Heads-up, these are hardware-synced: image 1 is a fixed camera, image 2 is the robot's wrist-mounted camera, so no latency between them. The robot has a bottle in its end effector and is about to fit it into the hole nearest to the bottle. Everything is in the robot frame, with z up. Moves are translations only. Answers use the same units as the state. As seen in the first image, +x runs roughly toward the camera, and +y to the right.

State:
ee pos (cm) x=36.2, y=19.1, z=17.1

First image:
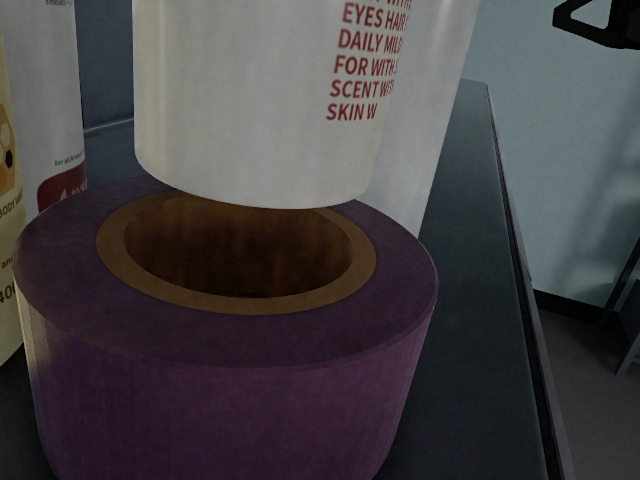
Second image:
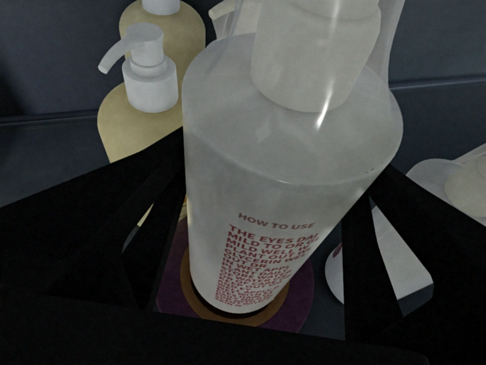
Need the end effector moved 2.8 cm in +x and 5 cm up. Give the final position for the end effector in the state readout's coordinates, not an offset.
x=39.0, y=19.1, z=22.1
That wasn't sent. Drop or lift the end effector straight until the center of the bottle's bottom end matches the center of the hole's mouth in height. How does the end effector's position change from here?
x=0.0, y=0.0, z=-2.2
